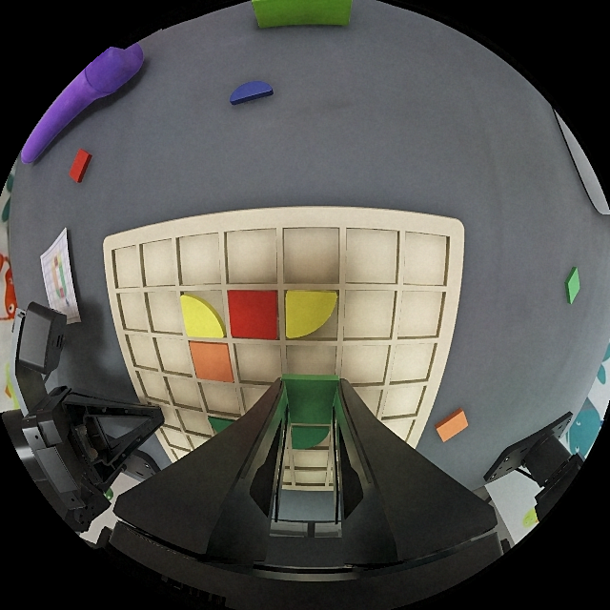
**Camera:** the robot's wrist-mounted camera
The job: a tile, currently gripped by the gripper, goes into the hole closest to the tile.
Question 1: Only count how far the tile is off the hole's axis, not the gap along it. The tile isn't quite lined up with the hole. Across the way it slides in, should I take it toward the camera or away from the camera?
toward

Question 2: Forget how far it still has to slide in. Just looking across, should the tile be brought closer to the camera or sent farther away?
closer

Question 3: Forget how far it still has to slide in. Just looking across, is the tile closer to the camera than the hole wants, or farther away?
farther away

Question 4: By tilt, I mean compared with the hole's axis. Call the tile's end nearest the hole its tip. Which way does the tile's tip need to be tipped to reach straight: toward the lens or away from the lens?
Toward the lens, by 3.8°.

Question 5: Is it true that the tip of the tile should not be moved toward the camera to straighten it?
No

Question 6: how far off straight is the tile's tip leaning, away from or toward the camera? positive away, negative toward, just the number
+3.8°
